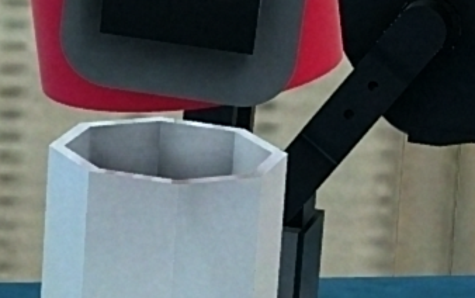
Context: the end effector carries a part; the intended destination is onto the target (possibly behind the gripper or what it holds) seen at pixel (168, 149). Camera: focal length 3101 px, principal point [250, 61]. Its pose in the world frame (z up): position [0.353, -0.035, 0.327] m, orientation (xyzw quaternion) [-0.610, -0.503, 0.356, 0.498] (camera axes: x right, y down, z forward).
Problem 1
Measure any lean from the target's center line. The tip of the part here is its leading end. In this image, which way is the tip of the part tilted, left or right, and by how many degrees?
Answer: Right, 9.9 degrees

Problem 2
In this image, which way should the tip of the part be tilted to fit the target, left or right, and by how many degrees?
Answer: Left, 9.9 degrees

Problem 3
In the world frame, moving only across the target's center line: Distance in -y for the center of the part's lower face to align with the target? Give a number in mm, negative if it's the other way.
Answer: -1.4

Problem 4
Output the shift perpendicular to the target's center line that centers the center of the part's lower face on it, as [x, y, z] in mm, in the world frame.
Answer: [-13.8, 1.4, 0.0]

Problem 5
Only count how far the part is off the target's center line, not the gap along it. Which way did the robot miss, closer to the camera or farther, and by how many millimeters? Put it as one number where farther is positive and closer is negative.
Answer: -13.8 mm

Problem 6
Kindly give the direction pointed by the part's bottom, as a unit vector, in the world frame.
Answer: [0.04, 0.17, -0.98]

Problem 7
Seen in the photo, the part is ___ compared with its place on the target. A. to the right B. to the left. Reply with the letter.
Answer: A

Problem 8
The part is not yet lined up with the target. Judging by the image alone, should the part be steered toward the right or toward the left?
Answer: Toward the left

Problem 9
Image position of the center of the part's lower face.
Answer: [192, 68]

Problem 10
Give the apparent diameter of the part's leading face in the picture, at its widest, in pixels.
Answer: 303

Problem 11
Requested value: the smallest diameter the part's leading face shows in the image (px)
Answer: 77

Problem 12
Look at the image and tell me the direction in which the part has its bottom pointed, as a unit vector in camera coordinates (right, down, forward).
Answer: [0.11, 0.96, 0.25]

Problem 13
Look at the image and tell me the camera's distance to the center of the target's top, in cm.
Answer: 32.5 cm

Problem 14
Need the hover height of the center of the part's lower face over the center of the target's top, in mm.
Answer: 12.5

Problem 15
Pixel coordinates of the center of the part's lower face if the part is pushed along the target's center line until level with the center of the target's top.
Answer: [184, 188]
